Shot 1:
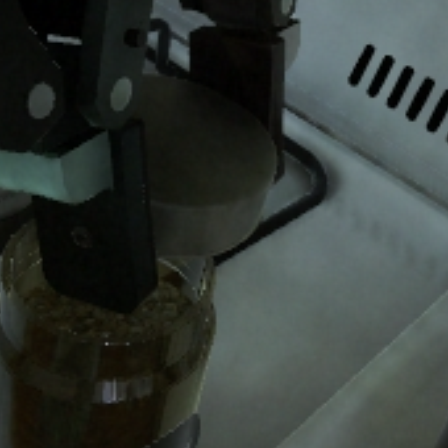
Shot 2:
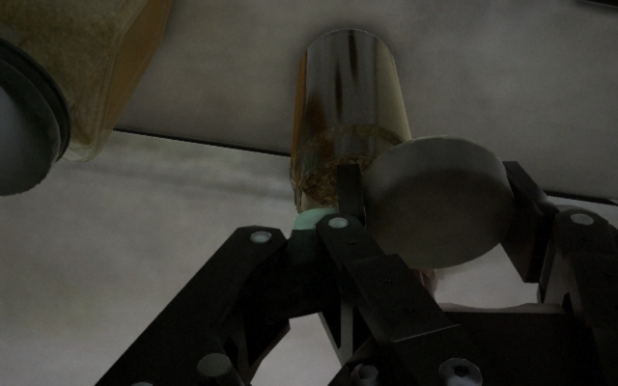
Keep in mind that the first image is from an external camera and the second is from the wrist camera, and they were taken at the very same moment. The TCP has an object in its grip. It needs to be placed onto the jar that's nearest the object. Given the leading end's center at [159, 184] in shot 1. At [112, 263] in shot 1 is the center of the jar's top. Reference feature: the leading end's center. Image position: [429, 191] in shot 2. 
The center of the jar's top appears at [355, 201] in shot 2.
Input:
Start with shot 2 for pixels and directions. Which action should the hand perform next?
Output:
Swing the object's rear end 4° closer to the camera, pivoting on its leading end. Shift the object 23.4 mm left and 2.2 mm farther from the camera. Then slide it straight on.
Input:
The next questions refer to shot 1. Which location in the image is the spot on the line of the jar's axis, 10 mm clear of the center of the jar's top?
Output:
[118, 222]
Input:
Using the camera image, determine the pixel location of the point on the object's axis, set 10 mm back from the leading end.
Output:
[169, 147]
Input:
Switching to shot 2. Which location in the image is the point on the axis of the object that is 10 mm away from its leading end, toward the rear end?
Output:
[434, 216]
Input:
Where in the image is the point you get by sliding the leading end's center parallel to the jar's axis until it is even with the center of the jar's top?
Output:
[428, 185]
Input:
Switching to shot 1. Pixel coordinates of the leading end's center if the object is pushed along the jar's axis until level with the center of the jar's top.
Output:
[157, 195]
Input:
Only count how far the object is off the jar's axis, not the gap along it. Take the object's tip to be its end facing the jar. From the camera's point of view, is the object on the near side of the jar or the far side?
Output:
The far side.
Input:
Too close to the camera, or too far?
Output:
Too far.
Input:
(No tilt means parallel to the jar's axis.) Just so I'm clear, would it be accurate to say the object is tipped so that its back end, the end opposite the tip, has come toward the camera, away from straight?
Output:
Yes
